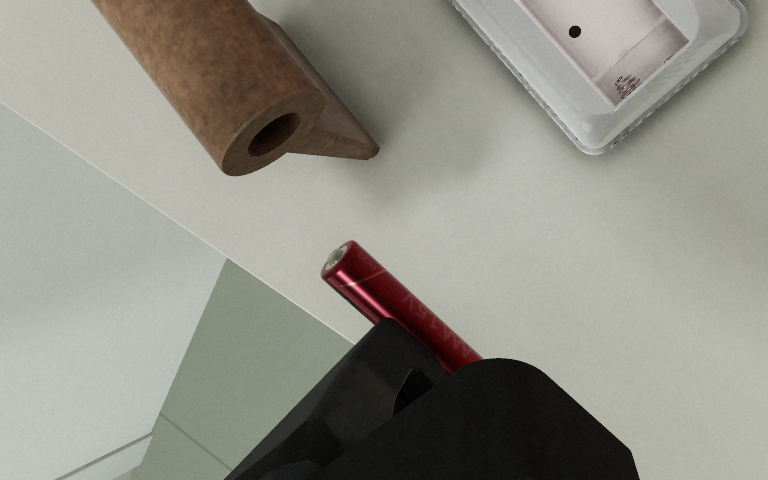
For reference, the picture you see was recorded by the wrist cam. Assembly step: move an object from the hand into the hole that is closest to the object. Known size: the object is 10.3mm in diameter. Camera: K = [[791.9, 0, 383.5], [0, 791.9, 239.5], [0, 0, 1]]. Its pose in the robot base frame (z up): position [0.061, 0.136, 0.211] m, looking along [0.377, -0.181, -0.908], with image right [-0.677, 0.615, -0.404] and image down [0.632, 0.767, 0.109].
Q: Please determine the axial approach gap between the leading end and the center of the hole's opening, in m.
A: 0.029 m
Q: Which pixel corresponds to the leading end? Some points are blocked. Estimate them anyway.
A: (332, 254)
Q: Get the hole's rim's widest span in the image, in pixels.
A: 64 px
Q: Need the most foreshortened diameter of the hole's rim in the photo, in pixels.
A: 24 px
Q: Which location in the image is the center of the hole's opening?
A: (274, 134)
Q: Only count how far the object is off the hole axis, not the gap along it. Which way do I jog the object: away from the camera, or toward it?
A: away
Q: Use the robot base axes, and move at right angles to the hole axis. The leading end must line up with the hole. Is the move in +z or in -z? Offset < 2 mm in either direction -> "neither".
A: -z
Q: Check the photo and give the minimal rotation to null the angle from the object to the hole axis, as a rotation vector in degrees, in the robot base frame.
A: [28, 0, 3]
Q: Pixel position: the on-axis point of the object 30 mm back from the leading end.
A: (435, 347)
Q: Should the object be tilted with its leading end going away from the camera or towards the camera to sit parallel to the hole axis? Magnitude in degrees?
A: Away, 27°
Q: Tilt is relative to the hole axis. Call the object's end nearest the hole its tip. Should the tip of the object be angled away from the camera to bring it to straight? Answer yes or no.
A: yes
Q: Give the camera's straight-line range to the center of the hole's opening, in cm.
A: 17.1 cm
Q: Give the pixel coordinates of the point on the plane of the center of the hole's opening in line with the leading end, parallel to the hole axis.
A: (245, 143)
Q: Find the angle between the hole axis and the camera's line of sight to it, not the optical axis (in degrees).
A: 69°
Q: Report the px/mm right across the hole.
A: 4.7
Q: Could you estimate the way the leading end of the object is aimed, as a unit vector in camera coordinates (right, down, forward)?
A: [-0.70, -0.65, -0.28]
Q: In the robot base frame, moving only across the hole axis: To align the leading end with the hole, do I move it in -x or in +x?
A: -x
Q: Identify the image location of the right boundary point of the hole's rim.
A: (300, 114)
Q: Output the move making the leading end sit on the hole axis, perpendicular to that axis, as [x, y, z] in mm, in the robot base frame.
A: [-2.8, 0.0, -8.0]
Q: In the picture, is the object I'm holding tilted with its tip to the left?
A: Yes
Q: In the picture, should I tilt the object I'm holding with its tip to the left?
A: No
